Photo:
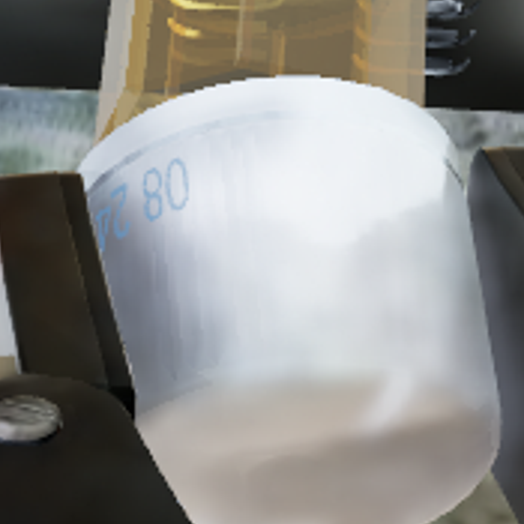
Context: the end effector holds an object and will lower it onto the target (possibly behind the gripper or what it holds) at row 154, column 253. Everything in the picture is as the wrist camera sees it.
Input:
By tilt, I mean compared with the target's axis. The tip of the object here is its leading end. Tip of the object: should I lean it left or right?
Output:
Right.
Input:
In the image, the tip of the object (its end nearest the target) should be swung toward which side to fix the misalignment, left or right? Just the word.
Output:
right
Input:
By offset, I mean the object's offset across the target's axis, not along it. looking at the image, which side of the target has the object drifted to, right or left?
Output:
right
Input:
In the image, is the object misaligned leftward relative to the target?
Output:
No
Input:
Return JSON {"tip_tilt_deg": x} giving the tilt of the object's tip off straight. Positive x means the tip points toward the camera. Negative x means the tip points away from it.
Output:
{"tip_tilt_deg": -4}
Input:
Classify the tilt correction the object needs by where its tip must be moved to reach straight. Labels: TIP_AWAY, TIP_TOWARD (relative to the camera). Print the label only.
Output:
TIP_TOWARD
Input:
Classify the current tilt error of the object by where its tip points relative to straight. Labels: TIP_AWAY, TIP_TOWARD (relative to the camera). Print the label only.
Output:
TIP_AWAY
